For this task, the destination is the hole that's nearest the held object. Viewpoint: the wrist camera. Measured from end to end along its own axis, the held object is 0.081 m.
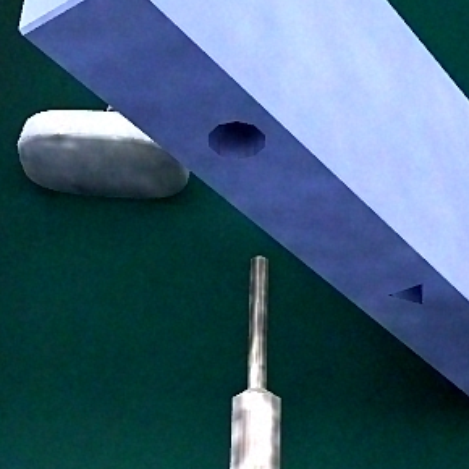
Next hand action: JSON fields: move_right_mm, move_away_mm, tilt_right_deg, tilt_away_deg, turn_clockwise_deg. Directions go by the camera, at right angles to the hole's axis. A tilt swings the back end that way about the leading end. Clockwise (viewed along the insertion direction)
{"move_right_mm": -3.4, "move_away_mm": -3.7, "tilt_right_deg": 0, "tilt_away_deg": -6, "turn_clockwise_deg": 0}
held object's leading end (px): (259, 258)
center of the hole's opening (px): (236, 140)
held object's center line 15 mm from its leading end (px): (257, 368)
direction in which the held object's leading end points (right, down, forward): [0.01, -0.88, 0.47]
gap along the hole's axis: 16 mm
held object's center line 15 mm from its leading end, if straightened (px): (257, 363)
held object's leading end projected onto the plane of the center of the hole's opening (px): (261, 159)
